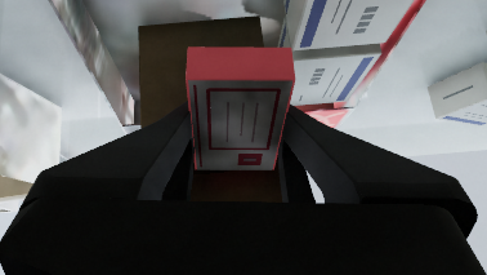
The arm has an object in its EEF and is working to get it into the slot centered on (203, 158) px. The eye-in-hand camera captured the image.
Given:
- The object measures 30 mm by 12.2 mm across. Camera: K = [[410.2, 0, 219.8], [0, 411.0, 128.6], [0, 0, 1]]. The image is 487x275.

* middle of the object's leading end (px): (234, 156)
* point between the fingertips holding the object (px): (236, 117)
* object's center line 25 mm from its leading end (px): (236, 119)
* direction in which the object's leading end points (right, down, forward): [0.00, 0.55, 0.84]
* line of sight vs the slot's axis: 15°
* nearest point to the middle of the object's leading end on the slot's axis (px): (202, 155)
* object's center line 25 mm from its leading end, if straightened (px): (235, 136)
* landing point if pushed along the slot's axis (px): (234, 159)
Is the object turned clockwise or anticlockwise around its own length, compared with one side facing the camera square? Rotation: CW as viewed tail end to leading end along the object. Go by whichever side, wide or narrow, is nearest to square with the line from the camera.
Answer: anticlockwise
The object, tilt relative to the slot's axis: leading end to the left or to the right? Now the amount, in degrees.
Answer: left, 1°
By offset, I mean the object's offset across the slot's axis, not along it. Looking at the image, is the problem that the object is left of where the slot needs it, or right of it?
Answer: It's right of it.
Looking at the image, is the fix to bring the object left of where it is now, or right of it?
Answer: The fix is to bring it left.
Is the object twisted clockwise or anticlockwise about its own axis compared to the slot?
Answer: clockwise
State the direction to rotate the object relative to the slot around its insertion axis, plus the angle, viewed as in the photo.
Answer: counterclockwise, 5°
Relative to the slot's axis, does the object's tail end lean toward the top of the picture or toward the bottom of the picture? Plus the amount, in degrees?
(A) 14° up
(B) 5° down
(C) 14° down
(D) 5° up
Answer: A
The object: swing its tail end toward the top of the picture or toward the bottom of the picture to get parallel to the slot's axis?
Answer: down
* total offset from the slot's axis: 12.4 mm
